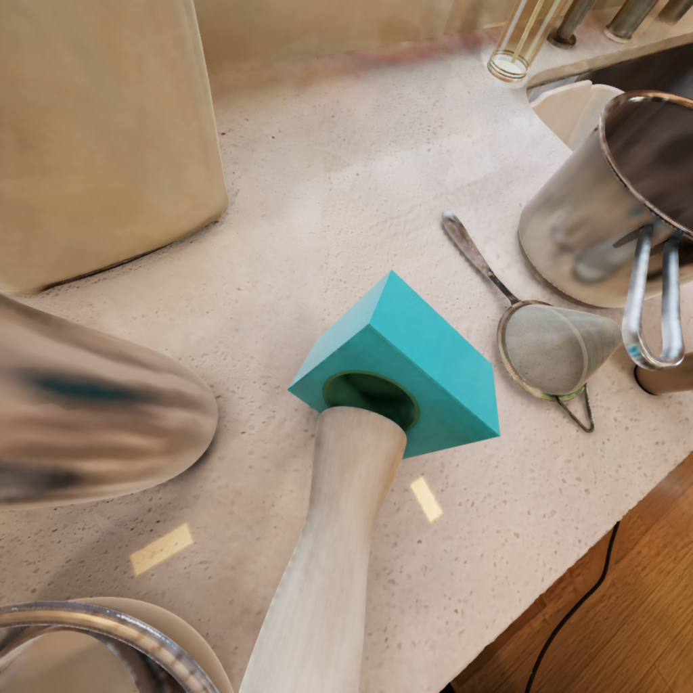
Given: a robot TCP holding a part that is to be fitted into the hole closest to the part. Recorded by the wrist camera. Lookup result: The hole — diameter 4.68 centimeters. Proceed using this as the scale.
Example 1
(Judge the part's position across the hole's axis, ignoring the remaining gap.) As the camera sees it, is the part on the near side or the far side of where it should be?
the far side
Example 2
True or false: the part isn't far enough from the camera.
False
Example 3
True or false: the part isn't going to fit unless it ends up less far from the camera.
True
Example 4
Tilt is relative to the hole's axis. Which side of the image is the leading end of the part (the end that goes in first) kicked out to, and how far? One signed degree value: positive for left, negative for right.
3°
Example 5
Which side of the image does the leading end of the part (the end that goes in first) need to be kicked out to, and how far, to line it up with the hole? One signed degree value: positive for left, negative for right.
-3°
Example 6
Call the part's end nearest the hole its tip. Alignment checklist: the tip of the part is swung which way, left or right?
left
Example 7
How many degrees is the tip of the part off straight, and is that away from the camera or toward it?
9°, toward the camera
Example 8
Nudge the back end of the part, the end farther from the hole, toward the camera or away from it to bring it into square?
Toward the camera
